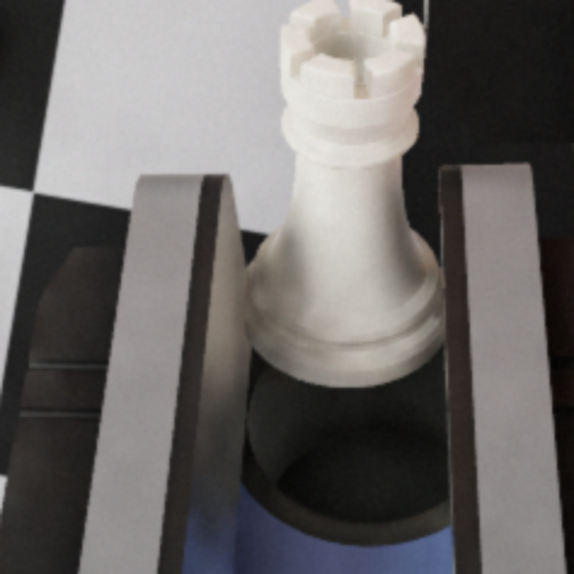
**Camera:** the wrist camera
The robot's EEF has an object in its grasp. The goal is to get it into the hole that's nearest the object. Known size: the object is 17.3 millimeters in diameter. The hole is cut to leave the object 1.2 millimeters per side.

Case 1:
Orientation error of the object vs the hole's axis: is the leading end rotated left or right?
left
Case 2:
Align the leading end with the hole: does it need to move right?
yes
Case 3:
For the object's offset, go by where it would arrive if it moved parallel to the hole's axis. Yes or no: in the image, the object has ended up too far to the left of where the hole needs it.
Yes
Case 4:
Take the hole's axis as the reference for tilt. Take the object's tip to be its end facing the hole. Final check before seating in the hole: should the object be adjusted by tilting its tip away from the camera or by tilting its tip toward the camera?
It should be adjusted by tilting its tip 9° away from the camera.
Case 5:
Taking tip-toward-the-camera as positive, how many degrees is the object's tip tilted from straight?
9 degrees
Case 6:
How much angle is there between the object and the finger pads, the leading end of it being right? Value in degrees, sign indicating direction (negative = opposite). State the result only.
-4
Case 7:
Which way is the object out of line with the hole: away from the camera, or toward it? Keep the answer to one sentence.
It is out of line away from the camera.
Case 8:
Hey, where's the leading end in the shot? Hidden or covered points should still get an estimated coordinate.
(344,316)
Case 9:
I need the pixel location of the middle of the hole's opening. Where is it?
(367,417)
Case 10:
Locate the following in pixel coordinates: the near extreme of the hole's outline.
(375,523)
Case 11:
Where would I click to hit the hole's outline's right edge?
(489,410)
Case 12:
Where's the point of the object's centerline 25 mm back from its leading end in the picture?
(351,75)
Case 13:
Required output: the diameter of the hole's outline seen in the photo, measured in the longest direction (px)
242 px
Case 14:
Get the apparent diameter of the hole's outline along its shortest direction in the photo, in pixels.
202 px
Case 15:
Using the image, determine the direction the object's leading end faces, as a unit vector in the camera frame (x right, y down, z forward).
[0.05, 0.78, 0.63]
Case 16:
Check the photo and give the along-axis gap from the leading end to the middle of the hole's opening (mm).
4 mm
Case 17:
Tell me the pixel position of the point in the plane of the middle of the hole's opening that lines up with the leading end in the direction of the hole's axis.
(346,347)
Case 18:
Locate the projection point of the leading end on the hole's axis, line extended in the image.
(365,386)
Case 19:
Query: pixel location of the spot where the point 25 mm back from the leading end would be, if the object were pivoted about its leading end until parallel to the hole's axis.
(328,110)
